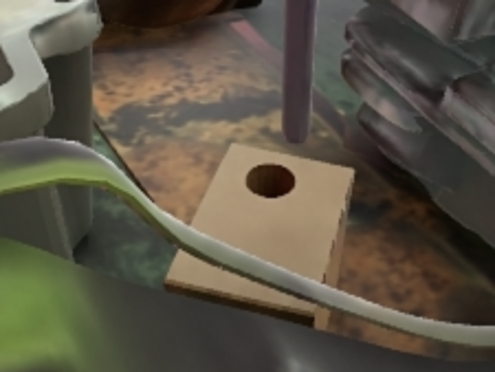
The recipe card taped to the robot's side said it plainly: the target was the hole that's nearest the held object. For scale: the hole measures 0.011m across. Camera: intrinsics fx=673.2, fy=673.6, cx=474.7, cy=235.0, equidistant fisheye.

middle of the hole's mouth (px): (270, 180)
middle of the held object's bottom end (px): (295, 135)
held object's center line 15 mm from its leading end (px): (298, 69)
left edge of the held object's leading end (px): (281, 135)
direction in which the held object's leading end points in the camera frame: [-0.20, 0.63, 0.75]
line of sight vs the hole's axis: 48°
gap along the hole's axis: 22.7 mm
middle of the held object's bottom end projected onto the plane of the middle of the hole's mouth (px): (288, 224)
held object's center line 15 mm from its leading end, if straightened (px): (303, 65)
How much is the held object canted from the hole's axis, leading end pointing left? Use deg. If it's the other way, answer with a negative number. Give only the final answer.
-3
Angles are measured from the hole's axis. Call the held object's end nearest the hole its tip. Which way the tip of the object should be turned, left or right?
It should be turned to the left.
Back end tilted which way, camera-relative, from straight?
Toward the camera.
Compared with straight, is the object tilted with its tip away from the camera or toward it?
It's tilted with its tip away from the camera.
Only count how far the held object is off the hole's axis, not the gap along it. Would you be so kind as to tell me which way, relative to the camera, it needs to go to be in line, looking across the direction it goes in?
Away from the camera
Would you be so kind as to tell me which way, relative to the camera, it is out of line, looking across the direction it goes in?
Toward the camera
